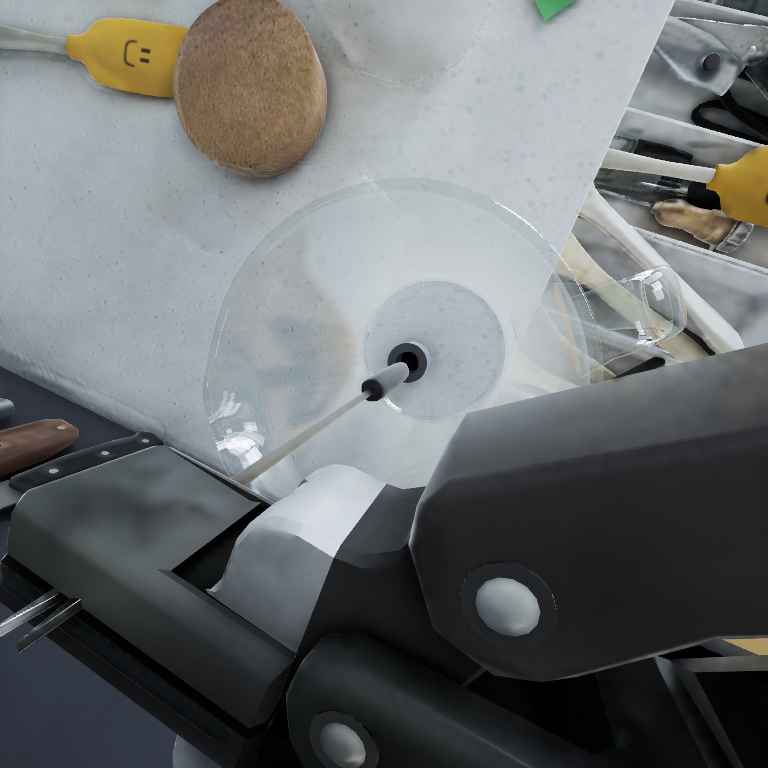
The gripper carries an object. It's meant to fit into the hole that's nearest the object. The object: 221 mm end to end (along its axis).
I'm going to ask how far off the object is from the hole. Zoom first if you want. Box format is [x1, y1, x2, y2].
[350, 310, 450, 410]
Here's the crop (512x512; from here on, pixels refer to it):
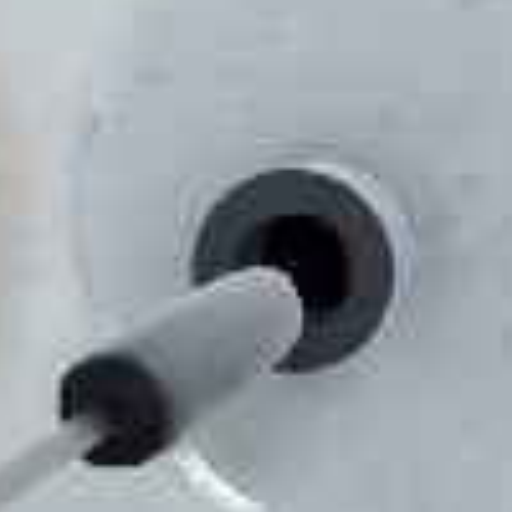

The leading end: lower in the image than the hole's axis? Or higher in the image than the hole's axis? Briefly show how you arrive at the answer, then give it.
Leading end at (258, 312), hole at (291, 271)
Gap along the axis ≈ 27.8 mm
Pushed straight in, it lands at (288, 291)
Its miss has a component of 19.7 px down in the image
Scale that way ≈ 6.96 px/mm
Offset = 19.7 / 6.96 = 2.8 mm
=> Lower
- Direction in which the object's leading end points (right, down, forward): [0.21, -0.15, 0.97]
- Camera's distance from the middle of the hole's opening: 27.5 cm
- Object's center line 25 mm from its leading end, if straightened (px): (225, 335)
